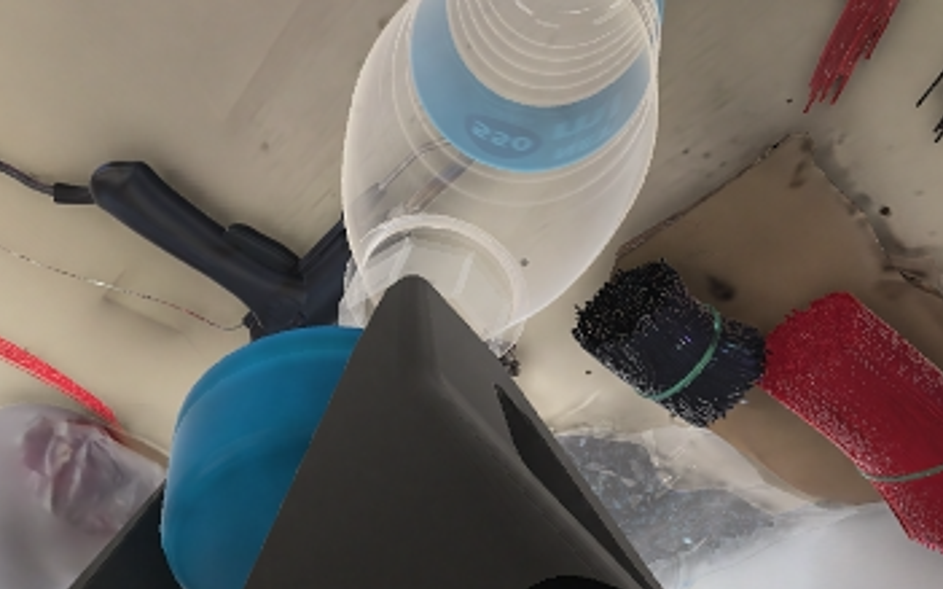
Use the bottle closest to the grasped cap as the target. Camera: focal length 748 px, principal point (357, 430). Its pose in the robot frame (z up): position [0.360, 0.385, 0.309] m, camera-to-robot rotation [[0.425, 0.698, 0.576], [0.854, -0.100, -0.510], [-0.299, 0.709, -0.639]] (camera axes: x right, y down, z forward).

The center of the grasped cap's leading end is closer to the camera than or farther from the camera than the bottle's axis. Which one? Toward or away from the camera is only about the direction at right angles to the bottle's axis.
Closer

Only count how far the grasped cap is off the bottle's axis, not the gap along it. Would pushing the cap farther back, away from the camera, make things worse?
No

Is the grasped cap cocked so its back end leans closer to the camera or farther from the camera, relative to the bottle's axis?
Closer

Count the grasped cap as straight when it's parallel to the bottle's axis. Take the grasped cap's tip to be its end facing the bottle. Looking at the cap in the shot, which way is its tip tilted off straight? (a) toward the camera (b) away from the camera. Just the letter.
b

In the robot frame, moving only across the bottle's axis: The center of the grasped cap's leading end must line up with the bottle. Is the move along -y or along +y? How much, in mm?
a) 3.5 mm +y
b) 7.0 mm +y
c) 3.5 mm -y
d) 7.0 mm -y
d

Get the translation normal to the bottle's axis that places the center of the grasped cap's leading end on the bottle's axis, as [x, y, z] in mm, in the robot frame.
[16.0, -7.0, 0.0]

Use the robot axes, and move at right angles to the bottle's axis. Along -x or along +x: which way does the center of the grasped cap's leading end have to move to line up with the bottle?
+x

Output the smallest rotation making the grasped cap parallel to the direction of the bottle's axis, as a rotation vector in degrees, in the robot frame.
[21, -5, 0]

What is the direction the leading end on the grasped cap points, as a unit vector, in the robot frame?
[-0.08, -0.36, -0.93]

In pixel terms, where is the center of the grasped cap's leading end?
(329, 449)

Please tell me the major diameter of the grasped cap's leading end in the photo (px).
307 px

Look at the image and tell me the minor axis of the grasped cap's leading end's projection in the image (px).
220 px

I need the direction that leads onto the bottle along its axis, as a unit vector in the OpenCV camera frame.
[0.30, -0.71, 0.64]

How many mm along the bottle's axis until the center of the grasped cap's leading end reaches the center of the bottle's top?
37.5 mm

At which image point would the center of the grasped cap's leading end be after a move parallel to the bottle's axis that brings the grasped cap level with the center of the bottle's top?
(416, 253)
